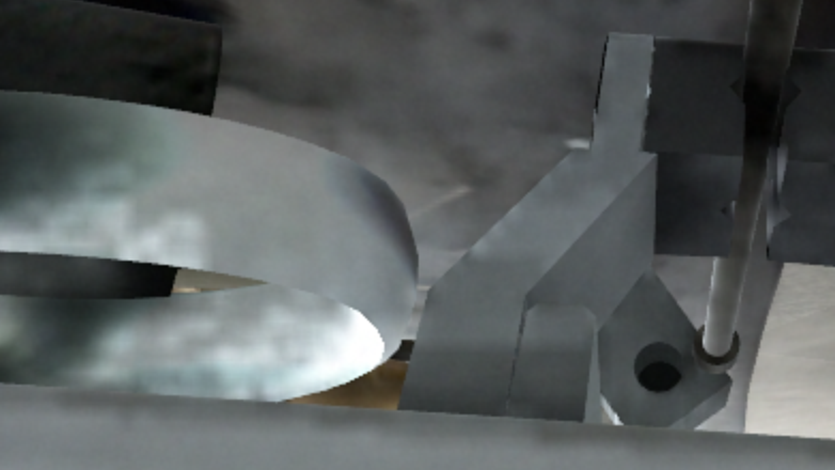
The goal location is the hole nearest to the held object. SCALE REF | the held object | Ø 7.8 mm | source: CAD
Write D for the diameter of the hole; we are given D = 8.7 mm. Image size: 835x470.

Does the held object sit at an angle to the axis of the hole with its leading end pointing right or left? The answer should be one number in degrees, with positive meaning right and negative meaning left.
-1.4

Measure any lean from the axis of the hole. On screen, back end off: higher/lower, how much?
Higher, 8.3°

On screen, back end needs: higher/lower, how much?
Lower, 8.3°
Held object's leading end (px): (715, 351)
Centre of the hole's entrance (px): (658, 367)
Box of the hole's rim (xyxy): [633, 341, 684, 392]
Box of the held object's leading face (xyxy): [692, 330, 738, 374]
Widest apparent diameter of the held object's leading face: 46 px
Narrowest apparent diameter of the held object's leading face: 43 px

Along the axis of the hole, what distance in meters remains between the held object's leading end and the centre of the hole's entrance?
Unclear from nearly end-on: probably 0.0000 to 0.0140 m. A side view would settle it.
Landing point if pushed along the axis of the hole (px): (714, 356)
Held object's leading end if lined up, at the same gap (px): (658, 362)
